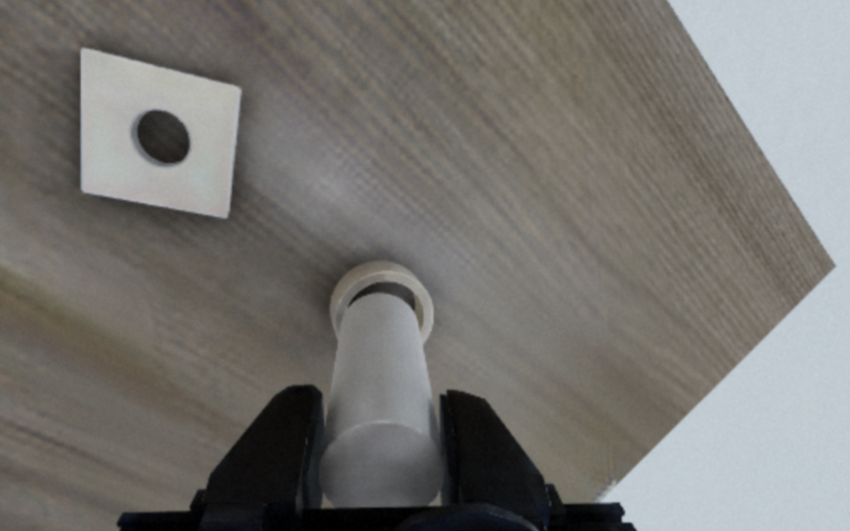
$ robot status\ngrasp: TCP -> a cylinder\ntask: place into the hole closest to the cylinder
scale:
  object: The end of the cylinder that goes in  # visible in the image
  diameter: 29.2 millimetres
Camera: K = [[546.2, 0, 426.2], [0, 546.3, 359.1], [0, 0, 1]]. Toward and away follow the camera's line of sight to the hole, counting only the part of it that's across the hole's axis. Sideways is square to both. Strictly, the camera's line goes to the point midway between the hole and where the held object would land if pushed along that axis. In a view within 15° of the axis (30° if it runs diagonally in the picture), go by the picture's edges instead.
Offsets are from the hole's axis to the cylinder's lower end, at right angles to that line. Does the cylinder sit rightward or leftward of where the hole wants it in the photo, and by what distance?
Leftward, 3 mm
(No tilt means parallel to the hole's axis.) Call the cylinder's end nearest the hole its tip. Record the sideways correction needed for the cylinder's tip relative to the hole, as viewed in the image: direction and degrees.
Left, 8.8°
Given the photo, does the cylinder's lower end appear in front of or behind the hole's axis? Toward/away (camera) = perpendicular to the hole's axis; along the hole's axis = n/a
In front
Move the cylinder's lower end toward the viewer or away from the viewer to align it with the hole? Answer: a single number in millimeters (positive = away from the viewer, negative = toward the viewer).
4
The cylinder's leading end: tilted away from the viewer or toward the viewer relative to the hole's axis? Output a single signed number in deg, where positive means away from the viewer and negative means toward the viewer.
5.2
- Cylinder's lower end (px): (379, 329)
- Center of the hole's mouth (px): (385, 320)
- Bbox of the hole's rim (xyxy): [344, 281, 424, 357]
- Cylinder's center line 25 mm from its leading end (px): (380, 357)
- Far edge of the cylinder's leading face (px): (395, 361)
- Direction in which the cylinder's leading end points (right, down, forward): [-0.08, -0.42, 0.90]
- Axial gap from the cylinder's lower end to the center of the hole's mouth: 13 mm
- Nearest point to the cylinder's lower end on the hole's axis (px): (391, 333)
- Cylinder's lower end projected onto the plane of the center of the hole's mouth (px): (373, 316)
